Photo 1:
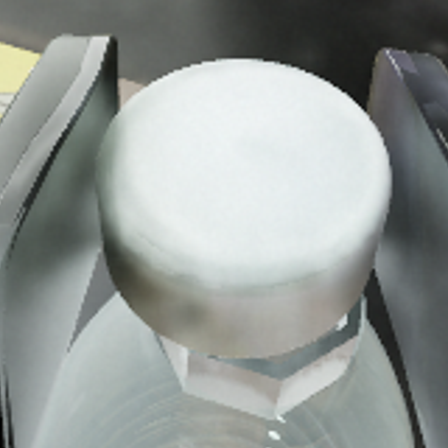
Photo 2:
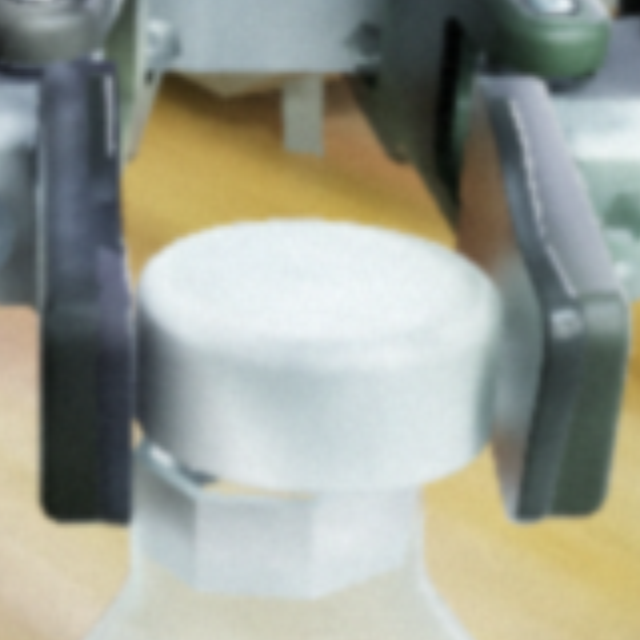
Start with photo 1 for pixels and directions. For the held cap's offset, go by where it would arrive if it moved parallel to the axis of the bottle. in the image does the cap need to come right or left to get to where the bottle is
right
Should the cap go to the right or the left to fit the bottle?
It should go to the right.
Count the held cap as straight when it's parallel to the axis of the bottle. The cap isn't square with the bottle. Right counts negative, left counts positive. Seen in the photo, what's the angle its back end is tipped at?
3°
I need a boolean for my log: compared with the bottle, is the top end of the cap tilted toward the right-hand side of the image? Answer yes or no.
no
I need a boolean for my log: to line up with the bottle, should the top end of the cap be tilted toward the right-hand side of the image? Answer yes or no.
yes
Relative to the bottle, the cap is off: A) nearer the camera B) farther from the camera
B
